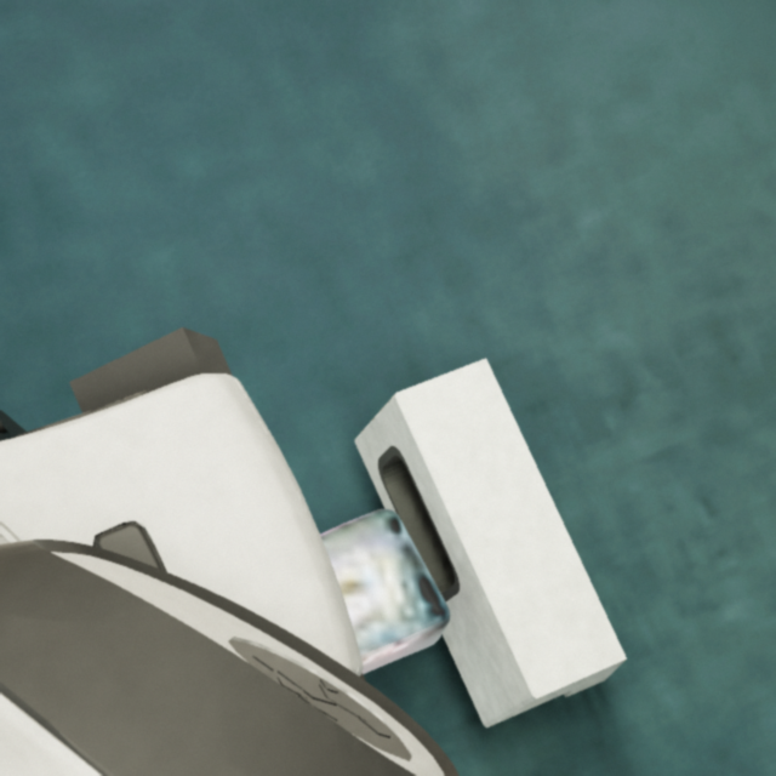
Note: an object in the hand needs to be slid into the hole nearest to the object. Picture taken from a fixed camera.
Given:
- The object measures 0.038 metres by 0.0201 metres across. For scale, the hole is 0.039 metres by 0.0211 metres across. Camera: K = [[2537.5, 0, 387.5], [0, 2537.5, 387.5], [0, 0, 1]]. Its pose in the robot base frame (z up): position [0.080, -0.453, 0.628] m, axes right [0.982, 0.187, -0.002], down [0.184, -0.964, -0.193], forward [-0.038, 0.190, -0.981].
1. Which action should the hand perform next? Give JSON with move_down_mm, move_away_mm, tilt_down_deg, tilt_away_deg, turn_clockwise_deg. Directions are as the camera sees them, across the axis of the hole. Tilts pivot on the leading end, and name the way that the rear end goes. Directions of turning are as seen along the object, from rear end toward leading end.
{"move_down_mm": -11.7, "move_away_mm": 5.7, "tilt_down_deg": 0, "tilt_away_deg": 1, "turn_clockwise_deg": 11}
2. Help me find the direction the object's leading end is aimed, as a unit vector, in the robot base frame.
[0.78, 0.56, -0.29]
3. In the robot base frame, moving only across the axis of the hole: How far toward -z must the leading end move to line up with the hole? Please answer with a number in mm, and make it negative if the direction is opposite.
4
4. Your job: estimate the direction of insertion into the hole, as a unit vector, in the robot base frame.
[0.78, 0.55, -0.28]
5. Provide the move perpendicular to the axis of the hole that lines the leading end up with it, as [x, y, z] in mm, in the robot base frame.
[-8.1, 9.4, -4.0]
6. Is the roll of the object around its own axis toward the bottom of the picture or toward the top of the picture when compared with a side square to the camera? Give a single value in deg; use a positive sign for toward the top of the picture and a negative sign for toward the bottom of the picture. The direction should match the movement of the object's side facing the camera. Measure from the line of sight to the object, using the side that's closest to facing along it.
17.0
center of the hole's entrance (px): (417, 524)
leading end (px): (420, 570)
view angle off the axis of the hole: 70.0 degrees
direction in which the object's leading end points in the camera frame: [0.87, -0.34, 0.36]
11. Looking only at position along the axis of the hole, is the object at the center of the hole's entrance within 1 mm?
no
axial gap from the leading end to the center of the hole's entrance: 6 mm
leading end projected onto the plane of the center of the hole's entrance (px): (440, 561)
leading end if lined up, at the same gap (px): (397, 533)
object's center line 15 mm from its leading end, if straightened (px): (371, 590)
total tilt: 1.0 degrees
